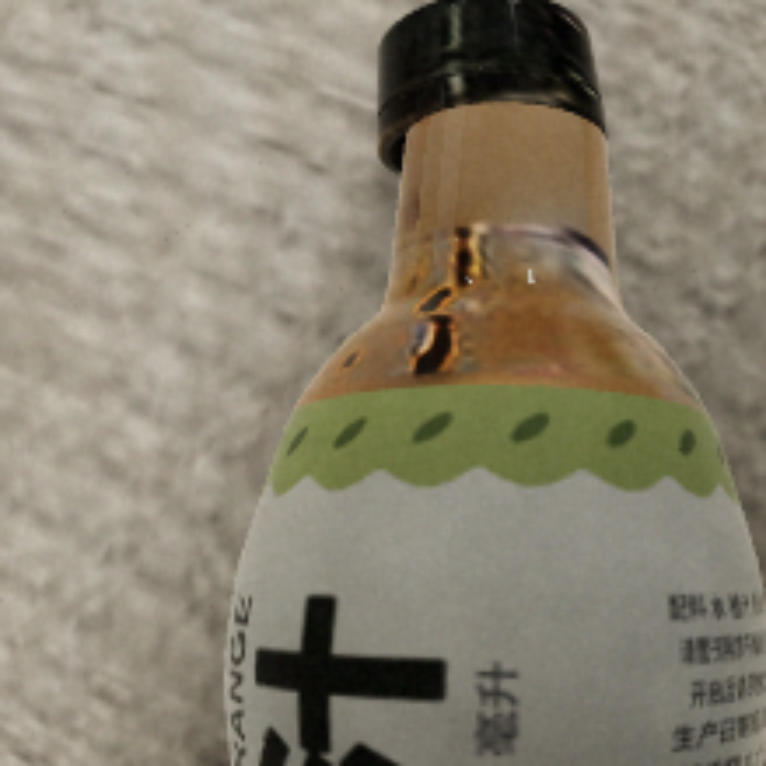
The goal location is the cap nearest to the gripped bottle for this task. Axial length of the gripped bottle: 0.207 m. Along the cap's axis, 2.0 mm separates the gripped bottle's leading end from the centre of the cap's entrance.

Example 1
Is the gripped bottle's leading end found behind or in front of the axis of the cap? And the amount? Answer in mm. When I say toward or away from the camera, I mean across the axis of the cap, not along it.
7.0 mm in front
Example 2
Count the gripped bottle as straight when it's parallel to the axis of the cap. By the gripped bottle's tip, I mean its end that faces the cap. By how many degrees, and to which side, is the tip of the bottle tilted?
6° to the right
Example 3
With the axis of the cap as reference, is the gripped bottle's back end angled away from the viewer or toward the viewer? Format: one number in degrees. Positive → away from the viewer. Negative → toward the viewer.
-1
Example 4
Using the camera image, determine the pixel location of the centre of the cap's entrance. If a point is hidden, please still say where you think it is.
(492, 148)
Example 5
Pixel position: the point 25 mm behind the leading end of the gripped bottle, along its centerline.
(502, 318)
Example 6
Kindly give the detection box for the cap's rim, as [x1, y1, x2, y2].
[389, 108, 596, 183]
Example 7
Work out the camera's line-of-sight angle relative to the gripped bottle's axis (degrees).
67
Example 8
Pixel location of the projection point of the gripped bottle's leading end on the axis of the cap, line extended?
(494, 161)
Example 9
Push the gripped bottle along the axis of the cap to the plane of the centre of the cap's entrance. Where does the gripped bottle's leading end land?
(504, 129)
